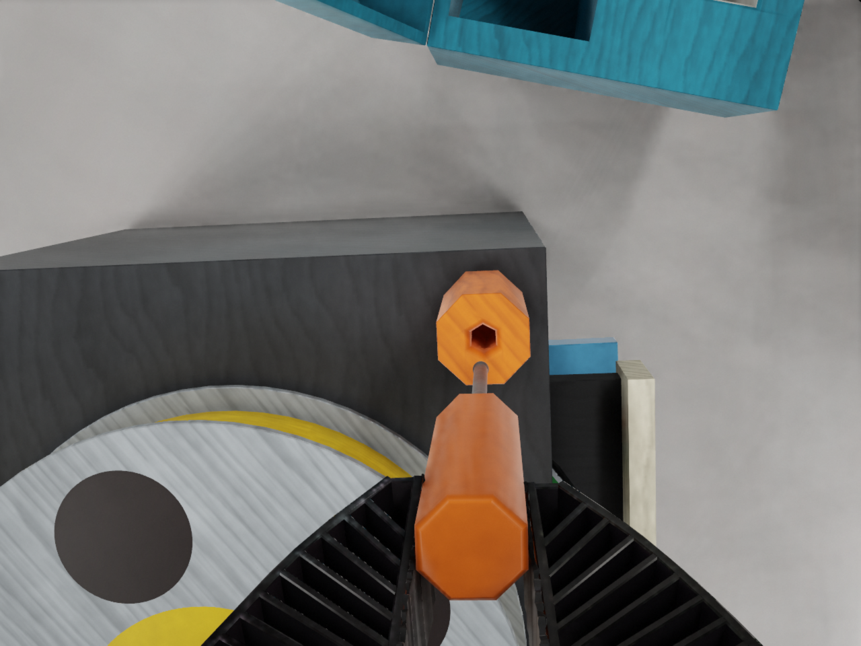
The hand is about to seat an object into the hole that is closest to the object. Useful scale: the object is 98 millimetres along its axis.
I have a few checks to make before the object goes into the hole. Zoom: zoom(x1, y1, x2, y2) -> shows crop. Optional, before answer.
zoom(430, 280, 550, 400)
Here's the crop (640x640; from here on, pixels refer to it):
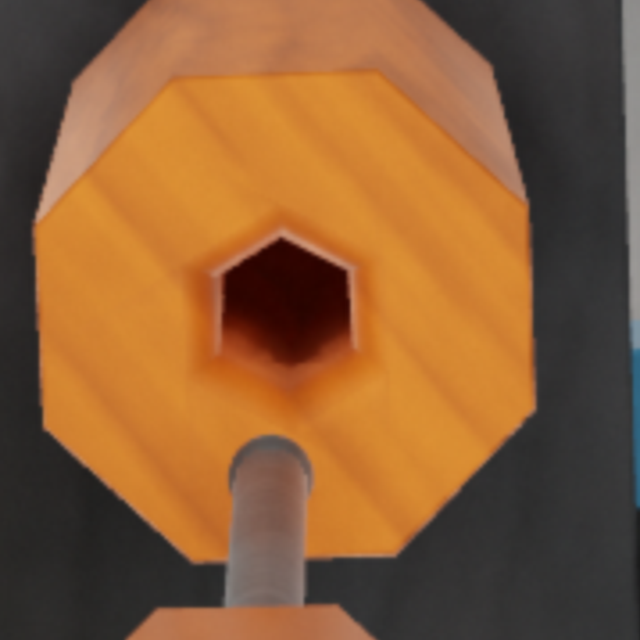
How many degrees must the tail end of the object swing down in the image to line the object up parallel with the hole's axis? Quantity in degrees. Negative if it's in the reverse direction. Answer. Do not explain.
-1
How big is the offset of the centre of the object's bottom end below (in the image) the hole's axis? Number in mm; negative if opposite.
3.5
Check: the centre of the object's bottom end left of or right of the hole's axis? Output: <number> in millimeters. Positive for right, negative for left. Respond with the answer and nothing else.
-0.5
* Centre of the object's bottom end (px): (271, 467)
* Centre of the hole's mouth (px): (284, 318)
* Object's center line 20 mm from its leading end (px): (264, 589)
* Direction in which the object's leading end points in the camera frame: [0.06, -0.19, 0.98]
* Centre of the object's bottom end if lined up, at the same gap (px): (284, 385)
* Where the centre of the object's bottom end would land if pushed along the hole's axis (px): (272, 395)
